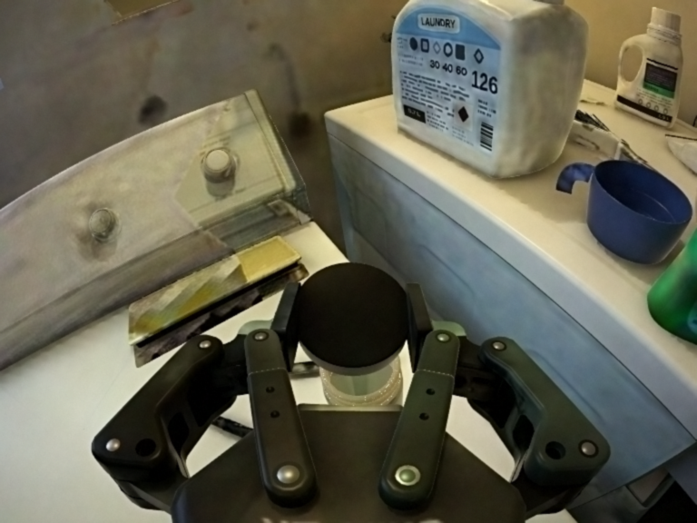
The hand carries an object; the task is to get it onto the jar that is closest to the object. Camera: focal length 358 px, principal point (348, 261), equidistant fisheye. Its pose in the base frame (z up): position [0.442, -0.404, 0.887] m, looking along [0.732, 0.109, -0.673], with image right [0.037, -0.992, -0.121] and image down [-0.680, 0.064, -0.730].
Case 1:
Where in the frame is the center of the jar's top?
(359, 364)
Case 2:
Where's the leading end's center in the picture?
(351, 323)
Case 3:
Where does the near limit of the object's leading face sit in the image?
(360, 377)
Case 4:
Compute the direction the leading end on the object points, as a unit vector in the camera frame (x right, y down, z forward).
[0.00, 0.57, 0.82]
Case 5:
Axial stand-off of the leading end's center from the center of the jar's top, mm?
37.0 mm
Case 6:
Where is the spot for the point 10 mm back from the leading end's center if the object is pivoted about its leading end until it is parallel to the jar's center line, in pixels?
(349, 309)
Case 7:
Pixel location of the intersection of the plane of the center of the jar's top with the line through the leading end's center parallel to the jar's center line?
(359, 364)
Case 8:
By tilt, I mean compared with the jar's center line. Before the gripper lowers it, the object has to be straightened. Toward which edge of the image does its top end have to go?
Left
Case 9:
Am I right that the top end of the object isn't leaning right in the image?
No
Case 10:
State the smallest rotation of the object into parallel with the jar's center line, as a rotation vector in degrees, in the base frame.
[-8, 12, 0]
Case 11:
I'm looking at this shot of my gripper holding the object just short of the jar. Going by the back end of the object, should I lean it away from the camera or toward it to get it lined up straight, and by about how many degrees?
Away from the camera, 13.6°
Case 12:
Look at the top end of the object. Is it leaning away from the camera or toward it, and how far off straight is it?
Toward the camera, 13.6 degrees
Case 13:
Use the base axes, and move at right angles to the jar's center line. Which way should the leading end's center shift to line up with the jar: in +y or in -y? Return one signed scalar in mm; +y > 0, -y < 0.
0.1
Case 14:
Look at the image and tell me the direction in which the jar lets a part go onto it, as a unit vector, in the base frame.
[0.00, 0.00, -1.00]
